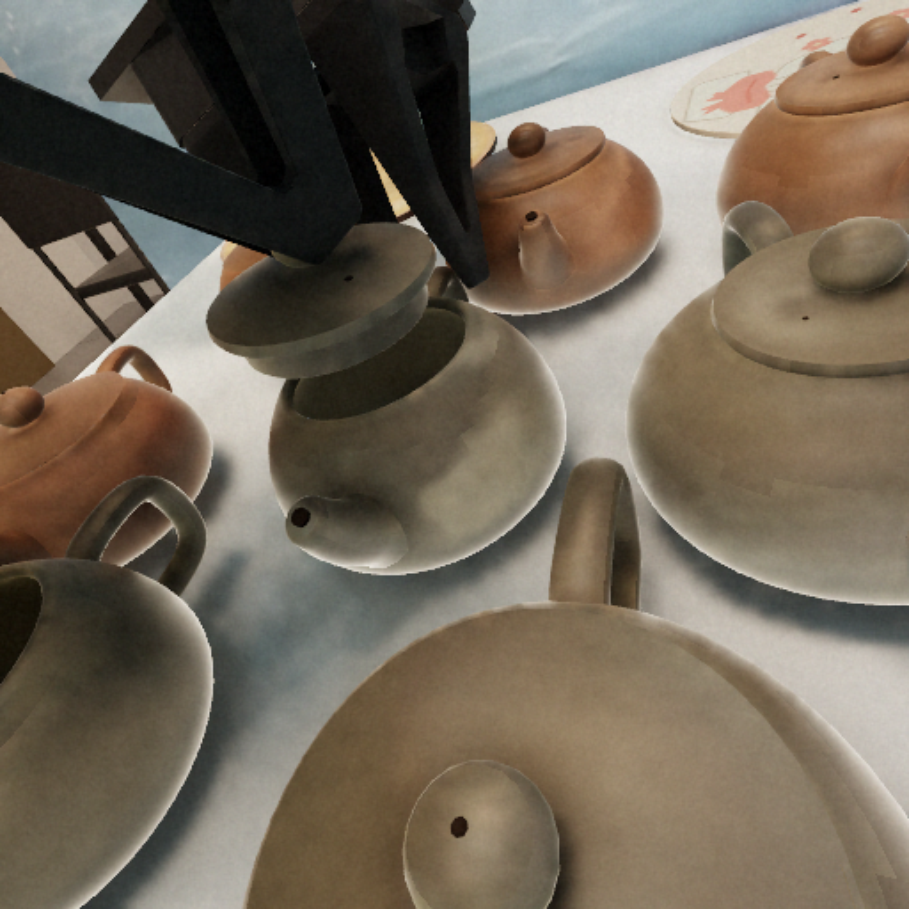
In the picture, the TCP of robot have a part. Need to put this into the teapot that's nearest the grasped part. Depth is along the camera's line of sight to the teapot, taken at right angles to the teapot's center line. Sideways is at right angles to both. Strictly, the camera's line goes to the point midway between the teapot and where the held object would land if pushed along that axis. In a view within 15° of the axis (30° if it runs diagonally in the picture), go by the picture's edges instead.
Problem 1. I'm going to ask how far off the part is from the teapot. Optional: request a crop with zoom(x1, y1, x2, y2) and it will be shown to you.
zoom(220, 180, 590, 550)
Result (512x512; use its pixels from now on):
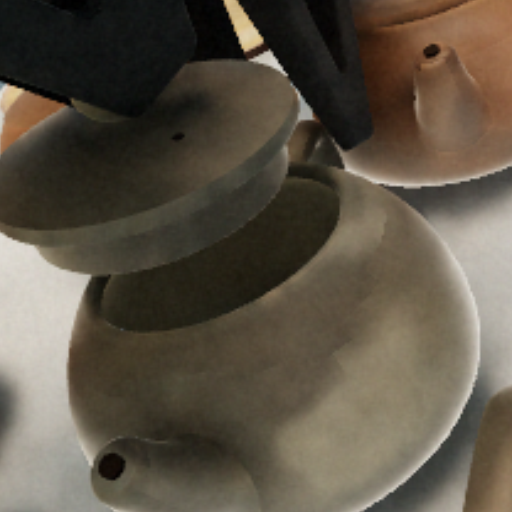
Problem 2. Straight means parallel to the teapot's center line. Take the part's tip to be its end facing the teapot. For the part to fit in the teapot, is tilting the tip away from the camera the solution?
No
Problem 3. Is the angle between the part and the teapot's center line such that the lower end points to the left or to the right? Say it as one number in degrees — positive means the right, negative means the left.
-5.0
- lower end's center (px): [162, 195]
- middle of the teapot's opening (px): [215, 242]
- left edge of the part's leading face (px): [36, 247]
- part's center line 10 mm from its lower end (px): [138, 139]
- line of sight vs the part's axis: 64.3°
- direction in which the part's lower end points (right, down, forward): [0.24, 0.71, 0.66]
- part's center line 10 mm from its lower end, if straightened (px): [132, 140]
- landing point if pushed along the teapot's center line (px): [193, 251]
